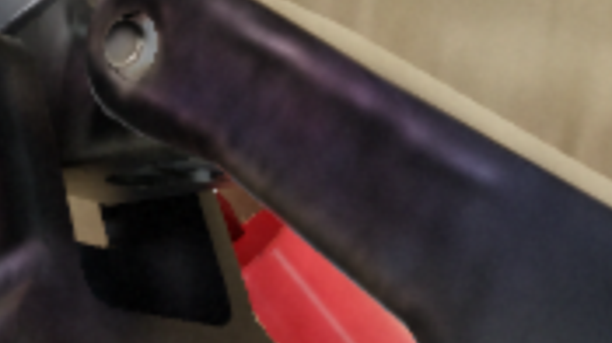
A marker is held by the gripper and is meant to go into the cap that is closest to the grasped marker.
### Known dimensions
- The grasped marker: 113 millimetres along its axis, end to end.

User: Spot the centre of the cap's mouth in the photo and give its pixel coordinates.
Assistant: (244, 246)
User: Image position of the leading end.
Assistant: (236, 235)
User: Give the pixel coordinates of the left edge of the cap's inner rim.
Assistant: (201, 284)
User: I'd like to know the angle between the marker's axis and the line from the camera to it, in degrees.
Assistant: 66°
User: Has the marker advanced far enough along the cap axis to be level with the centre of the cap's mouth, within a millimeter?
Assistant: Yes
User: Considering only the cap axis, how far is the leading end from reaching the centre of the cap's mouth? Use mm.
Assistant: 0.9 mm
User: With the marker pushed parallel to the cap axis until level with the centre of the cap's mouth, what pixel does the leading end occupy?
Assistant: (241, 240)
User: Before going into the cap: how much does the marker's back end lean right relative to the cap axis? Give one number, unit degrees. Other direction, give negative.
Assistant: -4
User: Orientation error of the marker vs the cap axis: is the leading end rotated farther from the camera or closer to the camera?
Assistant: Farther
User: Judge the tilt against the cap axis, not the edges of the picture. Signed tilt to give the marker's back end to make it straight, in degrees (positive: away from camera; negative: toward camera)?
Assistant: +9°
